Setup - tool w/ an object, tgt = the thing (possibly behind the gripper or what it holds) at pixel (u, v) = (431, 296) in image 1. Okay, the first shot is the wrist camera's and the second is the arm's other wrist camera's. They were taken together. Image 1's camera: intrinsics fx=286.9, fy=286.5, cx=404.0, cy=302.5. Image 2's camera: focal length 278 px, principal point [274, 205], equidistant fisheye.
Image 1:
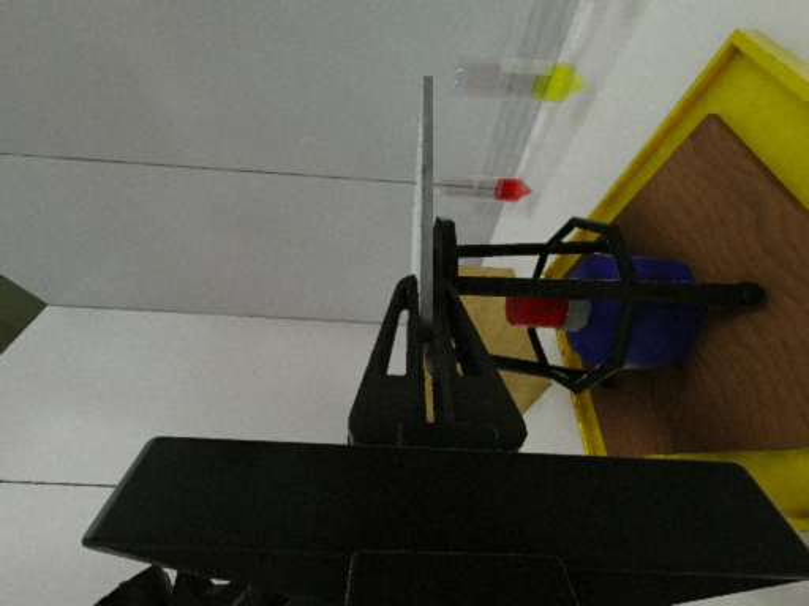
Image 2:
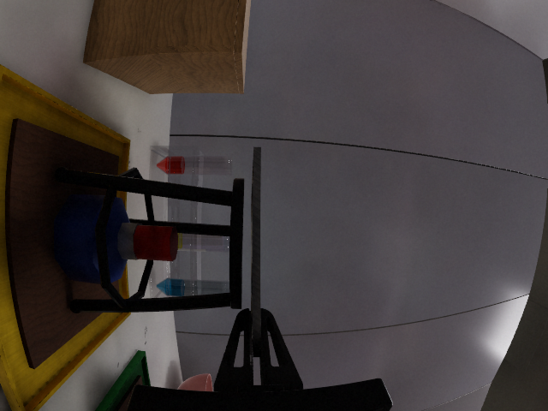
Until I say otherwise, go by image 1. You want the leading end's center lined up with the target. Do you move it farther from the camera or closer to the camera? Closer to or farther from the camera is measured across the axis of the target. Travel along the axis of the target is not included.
Closer

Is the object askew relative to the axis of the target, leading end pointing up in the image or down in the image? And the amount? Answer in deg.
Up, 1.4 degrees

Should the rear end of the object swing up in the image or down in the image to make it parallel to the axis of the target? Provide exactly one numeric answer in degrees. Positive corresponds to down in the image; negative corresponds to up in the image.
-1.4

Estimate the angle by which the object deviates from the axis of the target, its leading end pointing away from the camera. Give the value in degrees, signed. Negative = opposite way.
-0.2

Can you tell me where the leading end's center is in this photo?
[421, 257]

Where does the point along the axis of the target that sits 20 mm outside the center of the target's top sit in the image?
[398, 294]

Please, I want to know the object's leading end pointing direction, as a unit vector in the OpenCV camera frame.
[1.00, 0.03, 0.01]

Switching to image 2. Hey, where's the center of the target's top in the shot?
[242, 243]

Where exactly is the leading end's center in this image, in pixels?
[251, 254]

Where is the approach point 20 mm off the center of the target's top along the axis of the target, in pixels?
[270, 244]

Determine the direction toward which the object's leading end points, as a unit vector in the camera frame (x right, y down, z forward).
[-1.00, -0.01, -0.09]

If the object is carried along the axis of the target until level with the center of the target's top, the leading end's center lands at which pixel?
[242, 253]

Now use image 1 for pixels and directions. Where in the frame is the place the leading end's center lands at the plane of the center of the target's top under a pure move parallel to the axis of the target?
[433, 258]

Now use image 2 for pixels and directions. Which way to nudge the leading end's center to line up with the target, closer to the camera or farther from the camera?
Closer
